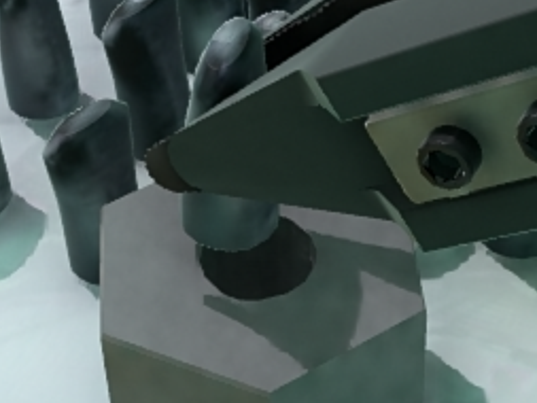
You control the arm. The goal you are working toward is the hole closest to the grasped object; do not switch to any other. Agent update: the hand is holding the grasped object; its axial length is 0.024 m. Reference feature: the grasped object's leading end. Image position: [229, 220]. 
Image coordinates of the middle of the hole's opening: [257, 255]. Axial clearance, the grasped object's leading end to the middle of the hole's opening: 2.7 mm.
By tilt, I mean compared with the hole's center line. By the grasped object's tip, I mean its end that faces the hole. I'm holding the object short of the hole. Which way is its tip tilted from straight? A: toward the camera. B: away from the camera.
A
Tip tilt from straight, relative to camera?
2° toward the camera.
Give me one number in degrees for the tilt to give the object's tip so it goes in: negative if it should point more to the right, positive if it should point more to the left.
-3°
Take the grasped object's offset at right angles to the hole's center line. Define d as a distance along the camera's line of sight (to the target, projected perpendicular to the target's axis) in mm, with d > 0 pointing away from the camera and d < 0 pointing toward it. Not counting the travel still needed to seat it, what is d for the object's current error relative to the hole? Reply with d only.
3.2
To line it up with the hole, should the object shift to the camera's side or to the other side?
the camera's side
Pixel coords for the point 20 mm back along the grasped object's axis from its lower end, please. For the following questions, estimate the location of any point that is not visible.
[229, 78]
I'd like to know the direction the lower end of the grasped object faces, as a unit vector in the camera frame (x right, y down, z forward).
[-0.01, 0.75, 0.66]
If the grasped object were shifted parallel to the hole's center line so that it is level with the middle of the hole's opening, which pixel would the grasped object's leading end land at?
[231, 237]
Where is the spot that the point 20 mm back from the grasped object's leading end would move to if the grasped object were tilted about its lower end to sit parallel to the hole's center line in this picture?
[220, 82]
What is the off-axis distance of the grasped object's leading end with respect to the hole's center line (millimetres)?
4.3 mm
